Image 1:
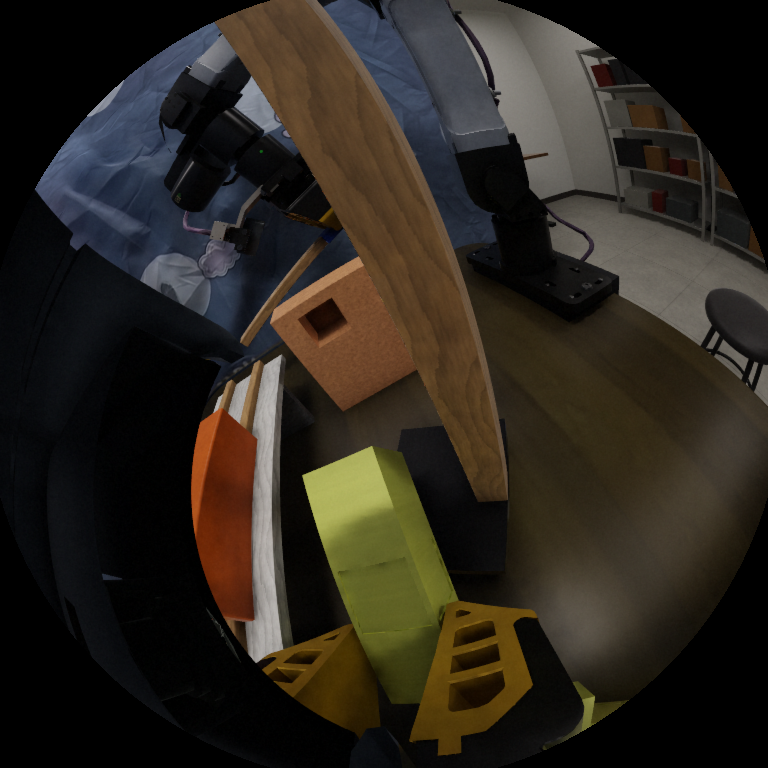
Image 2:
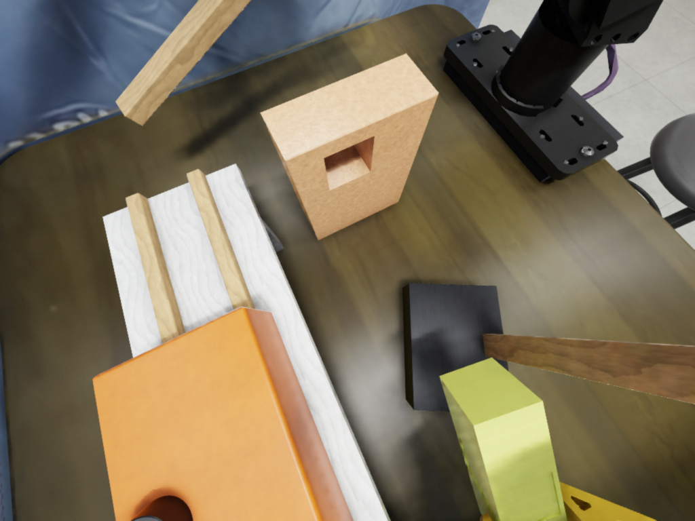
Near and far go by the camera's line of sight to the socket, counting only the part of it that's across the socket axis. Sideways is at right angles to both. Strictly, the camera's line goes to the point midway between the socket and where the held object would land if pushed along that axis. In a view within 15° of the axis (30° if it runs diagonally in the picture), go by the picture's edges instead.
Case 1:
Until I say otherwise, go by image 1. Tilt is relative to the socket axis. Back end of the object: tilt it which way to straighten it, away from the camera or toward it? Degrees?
Toward the camera, 26°
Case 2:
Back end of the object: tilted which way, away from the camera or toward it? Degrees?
Away from the camera, 26°
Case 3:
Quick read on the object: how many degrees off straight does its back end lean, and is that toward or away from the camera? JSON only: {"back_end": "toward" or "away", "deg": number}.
{"back_end": "away", "deg": 26}
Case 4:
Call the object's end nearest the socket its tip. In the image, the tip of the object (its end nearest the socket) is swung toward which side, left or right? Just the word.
left
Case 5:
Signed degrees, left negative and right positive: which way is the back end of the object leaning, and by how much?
+4°
